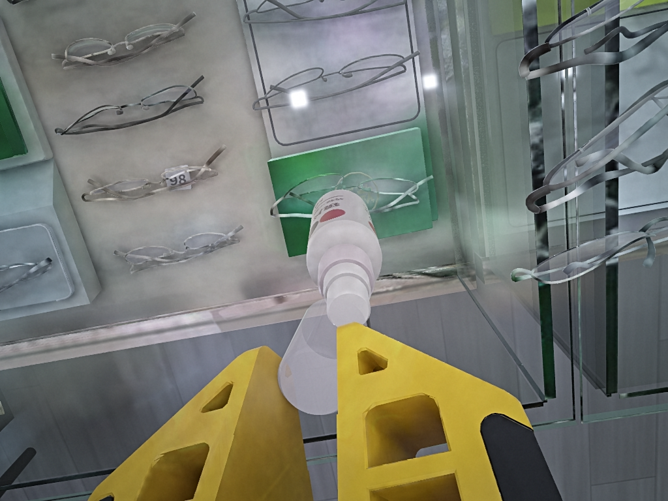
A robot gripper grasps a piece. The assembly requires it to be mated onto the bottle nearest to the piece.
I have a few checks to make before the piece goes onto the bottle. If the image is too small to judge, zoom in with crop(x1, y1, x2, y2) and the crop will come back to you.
crop(240, 250, 430, 440)
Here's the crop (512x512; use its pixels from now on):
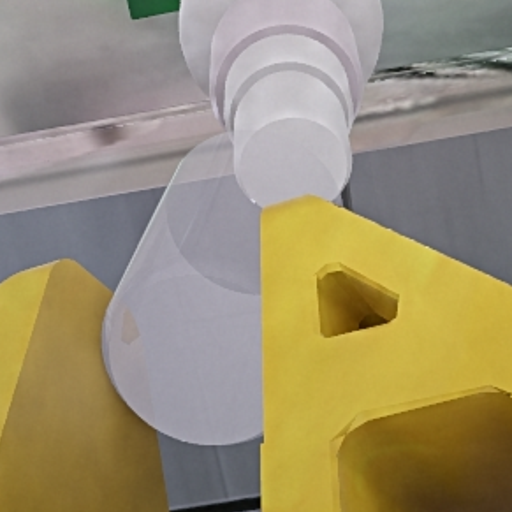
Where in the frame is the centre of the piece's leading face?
(254, 213)
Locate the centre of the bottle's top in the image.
(292, 167)
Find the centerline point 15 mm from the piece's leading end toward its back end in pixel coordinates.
(226, 293)
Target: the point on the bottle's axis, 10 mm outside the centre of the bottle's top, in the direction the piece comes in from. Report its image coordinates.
(294, 211)
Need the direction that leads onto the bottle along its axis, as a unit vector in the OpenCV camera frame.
[0.01, -0.31, 0.95]
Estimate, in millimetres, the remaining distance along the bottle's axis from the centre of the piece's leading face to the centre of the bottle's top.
19.2 mm
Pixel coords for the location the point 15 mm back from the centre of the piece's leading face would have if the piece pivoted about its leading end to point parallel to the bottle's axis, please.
(252, 301)
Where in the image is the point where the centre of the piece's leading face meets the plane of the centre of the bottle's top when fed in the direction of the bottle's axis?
(255, 128)
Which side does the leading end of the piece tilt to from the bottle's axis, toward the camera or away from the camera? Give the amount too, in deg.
2.5 degrees away
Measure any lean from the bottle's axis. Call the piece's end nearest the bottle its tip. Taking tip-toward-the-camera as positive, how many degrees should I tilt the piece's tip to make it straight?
2.5 degrees
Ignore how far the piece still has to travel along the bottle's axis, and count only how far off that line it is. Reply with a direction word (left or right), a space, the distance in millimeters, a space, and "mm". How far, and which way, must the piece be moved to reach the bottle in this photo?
right 3.8 mm
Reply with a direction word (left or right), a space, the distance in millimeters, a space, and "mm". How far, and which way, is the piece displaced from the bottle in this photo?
left 3.8 mm
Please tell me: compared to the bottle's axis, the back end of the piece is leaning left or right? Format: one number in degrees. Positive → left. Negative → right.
8.1
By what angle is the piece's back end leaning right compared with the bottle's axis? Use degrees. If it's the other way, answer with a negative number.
-8.1
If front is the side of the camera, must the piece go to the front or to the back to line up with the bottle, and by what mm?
To the back, 4.6 mm.
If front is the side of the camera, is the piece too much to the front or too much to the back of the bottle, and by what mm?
Too much to the front, 4.6 mm.
